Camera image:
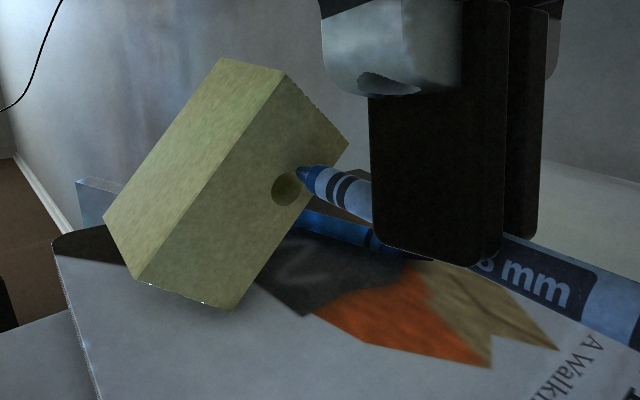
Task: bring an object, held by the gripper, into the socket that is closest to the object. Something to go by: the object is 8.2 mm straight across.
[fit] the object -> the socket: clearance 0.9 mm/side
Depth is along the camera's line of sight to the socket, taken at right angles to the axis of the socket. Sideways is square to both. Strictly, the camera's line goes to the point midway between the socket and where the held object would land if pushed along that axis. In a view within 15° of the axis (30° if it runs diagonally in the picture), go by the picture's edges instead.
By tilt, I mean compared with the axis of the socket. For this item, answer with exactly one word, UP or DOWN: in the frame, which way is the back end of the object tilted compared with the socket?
UP

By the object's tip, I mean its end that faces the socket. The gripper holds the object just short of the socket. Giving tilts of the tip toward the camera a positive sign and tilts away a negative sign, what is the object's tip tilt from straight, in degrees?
-2°

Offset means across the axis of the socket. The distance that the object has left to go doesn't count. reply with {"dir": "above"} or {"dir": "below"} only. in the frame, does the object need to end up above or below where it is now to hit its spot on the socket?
{"dir": "below"}

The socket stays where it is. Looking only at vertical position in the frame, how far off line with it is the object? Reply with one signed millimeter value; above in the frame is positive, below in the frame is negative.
+5.9 mm

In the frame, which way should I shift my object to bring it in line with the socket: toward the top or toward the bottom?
bottom
